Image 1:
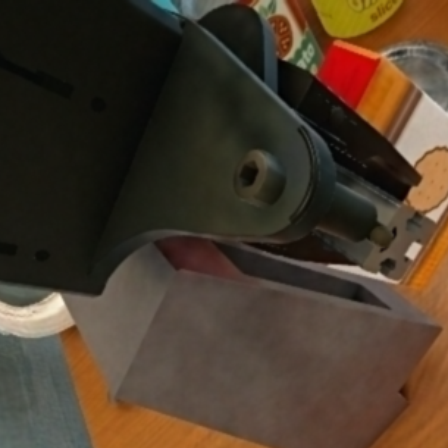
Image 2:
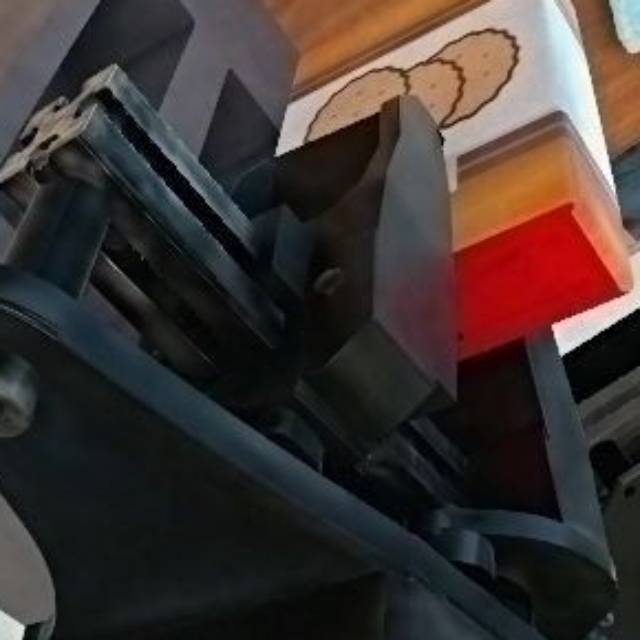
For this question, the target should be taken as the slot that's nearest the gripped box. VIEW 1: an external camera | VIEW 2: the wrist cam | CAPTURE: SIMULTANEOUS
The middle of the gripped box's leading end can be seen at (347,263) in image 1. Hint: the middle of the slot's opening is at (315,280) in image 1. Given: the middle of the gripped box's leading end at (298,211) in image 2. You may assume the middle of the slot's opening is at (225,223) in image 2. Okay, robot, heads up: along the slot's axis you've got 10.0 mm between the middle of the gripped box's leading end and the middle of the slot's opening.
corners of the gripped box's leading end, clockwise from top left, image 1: (243,224), (389,267), (423,291), (280,256)
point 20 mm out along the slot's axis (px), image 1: (348,224)
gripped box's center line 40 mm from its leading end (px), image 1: (417,138)
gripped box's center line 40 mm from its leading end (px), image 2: (527,103)
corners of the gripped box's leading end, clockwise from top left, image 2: (297,55), (348,122), (303,423), (224,346)
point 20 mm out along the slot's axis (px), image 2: (332,171)
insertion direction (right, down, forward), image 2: [-0.87, 0.43, 0.24]
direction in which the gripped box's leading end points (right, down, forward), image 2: [-0.87, 0.41, 0.28]
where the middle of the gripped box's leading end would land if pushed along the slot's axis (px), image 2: (247,236)
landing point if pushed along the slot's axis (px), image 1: (330,290)
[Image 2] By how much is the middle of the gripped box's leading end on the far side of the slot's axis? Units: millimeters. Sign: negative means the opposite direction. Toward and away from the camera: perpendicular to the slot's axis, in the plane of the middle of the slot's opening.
4.8
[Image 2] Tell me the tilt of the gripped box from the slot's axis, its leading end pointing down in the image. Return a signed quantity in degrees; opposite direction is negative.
0
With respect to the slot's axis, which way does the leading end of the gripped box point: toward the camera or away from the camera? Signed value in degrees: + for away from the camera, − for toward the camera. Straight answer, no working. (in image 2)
2
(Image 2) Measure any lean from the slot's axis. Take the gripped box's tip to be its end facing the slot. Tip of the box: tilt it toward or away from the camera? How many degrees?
Toward, 2°
